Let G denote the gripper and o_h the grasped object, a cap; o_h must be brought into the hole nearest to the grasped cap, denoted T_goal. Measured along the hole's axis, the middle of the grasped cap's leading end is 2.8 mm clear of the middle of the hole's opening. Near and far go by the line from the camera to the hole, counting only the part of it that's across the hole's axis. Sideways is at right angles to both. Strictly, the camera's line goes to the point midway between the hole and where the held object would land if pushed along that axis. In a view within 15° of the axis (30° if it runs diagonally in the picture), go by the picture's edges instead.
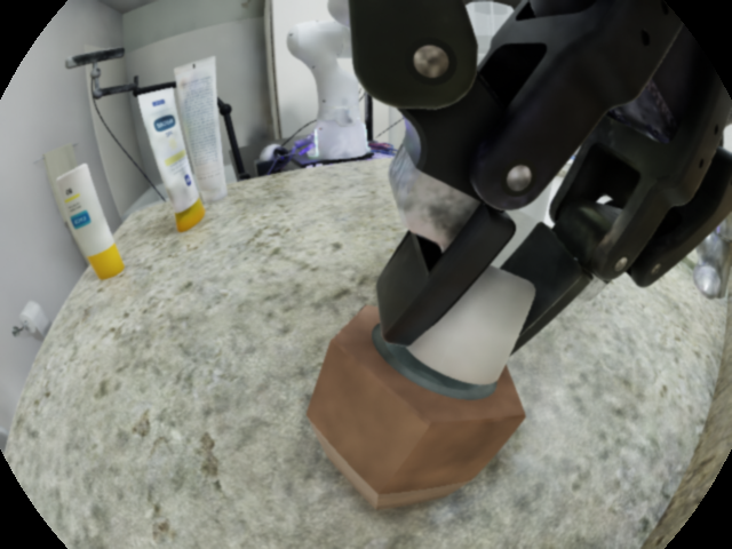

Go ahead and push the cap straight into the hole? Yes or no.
No. Tilt the cap's rear end 2.7° to the right and 4.1° toward the viewer, pivoting on its leading end. Move the cap 0.37 cm to the left and 0.33 cm away from the viewer. Then slide it straight in.
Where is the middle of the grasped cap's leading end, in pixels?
x=451, y=356
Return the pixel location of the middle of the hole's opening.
x=436, y=354
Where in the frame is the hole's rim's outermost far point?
x=446, y=337
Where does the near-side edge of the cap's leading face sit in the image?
x=443, y=375
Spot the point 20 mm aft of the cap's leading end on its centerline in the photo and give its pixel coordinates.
x=483, y=282
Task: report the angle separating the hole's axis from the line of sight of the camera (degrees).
66.1°
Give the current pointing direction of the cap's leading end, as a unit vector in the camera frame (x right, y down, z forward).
[-0.32, 0.93, 0.17]
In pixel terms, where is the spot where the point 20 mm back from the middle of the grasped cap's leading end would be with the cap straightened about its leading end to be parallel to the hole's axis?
x=486, y=284
